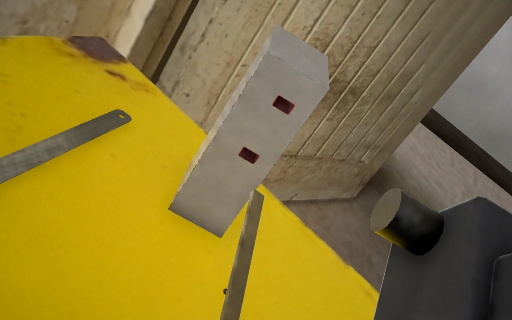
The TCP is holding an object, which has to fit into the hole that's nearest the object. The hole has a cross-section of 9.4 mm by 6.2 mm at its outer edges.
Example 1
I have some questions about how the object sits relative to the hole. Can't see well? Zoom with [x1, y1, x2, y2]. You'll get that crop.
[210, 140, 320, 250]
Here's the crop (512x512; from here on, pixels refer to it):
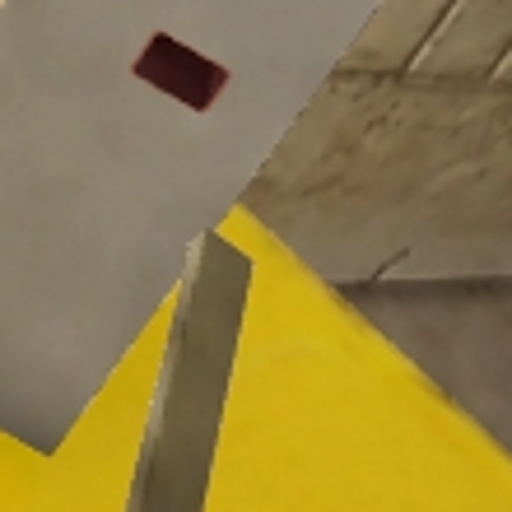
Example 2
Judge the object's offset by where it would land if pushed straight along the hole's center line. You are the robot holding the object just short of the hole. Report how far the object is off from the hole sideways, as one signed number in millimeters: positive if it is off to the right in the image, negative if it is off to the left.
+8.6 mm
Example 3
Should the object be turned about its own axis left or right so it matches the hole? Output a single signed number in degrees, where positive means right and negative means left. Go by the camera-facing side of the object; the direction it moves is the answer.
-9
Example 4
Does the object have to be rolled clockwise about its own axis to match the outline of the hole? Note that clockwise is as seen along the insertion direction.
no
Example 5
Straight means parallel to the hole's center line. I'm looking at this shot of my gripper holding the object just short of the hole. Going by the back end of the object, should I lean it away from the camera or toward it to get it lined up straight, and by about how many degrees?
Toward the camera, 5°
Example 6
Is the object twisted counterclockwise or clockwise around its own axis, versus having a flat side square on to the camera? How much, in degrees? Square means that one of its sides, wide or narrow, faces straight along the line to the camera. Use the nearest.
29 degrees clockwise
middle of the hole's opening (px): (180, 72)
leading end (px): (223, 251)
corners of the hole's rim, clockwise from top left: (158, 30), (230, 73), (202, 113), (130, 71)
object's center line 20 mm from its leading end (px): (193, 382)
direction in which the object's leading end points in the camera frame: [0.14, -0.54, 0.83]
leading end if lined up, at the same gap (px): (136, 237)
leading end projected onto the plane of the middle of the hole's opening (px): (257, 83)
